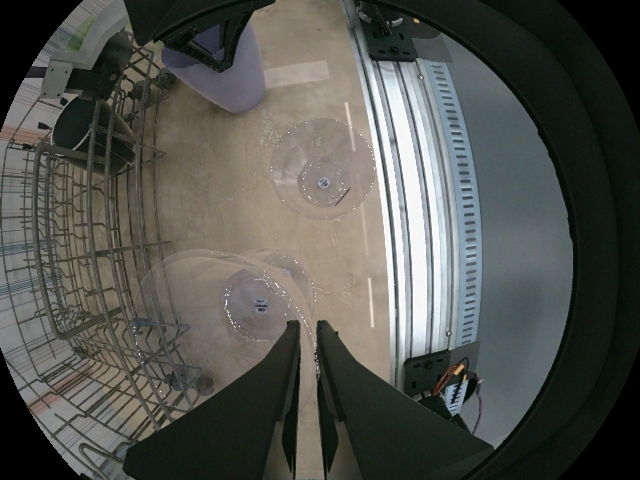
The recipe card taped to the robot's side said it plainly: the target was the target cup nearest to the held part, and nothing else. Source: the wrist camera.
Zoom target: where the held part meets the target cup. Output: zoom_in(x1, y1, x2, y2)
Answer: zoom_in(120, 200, 380, 460)
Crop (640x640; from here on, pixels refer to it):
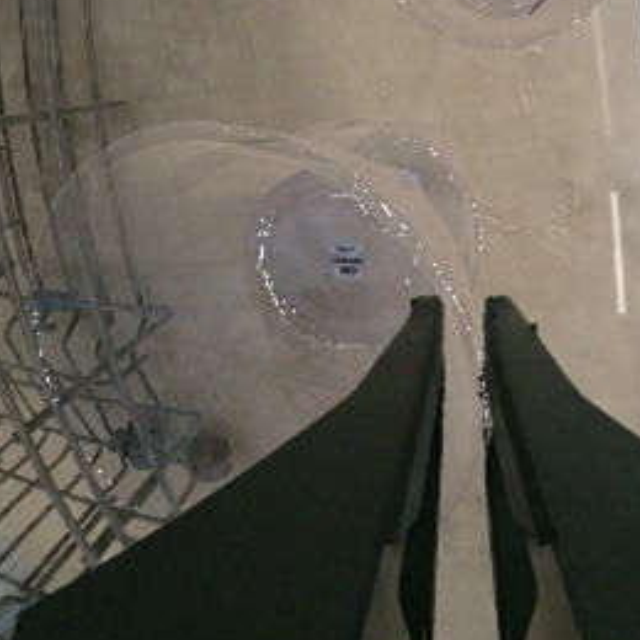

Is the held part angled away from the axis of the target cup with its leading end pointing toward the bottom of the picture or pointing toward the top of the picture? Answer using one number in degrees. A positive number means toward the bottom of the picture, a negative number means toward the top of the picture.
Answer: 7

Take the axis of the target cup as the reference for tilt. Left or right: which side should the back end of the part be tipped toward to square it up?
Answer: Left

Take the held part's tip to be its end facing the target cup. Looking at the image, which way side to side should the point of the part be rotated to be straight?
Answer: Right

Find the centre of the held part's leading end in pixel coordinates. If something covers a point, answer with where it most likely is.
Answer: [349, 257]

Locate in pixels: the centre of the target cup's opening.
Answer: [359, 241]

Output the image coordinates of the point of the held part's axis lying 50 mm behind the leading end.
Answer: [296, 312]

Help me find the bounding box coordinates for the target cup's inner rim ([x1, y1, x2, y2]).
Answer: [254, 126, 475, 343]

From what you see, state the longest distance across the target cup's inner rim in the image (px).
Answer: 231 px

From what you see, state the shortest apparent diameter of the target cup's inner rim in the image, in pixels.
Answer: 206 px

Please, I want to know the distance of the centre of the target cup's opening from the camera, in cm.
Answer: 19.4 cm

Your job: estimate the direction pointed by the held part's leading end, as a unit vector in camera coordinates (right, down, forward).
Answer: [-0.01, 0.03, 1.00]

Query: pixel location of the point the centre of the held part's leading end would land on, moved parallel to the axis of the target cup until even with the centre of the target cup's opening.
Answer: [366, 235]
